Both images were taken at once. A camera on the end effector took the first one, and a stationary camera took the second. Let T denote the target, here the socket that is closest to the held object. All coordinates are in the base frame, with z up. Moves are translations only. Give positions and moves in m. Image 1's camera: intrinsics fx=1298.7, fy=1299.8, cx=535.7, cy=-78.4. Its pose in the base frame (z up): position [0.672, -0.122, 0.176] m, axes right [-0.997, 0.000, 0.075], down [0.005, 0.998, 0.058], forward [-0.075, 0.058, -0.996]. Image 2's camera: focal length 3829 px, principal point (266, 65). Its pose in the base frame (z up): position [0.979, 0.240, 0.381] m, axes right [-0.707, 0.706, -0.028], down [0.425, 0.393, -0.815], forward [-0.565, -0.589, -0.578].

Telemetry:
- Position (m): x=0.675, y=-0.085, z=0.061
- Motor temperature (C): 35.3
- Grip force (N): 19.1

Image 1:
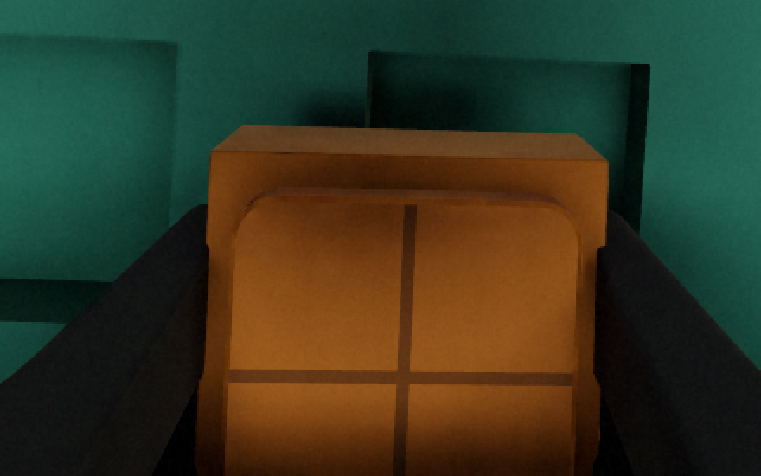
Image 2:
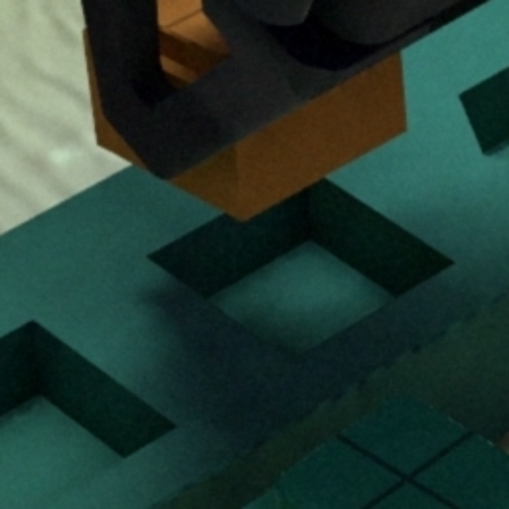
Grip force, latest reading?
19.1 N

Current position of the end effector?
x=0.675, y=-0.085, z=0.061

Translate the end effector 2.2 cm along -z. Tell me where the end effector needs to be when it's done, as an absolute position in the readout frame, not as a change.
x=0.675, y=-0.085, z=0.039
